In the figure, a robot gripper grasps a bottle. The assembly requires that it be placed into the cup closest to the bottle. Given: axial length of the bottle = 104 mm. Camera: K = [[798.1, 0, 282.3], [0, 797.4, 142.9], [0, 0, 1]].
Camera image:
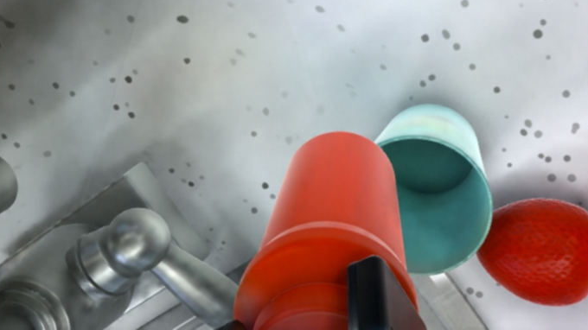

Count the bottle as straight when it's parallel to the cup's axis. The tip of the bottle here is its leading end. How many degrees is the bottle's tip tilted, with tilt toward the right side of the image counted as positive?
-8.4°
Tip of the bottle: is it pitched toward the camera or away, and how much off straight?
Toward, 1.6°
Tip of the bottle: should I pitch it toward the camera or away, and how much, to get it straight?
Away, 1.6°
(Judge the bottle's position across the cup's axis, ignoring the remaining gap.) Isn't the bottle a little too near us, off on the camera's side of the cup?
Yes
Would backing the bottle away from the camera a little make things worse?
No
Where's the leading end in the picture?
(340, 180)
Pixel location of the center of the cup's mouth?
(415, 207)
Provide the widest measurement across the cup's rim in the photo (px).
145
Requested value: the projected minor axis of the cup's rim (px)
132
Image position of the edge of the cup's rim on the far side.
(391, 267)
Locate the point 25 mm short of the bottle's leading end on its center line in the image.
(336, 218)
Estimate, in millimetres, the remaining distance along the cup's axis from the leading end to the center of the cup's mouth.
28.8 mm
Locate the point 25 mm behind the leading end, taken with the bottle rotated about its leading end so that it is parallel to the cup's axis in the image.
(323, 211)
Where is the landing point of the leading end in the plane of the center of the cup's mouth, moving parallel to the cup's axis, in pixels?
(355, 152)
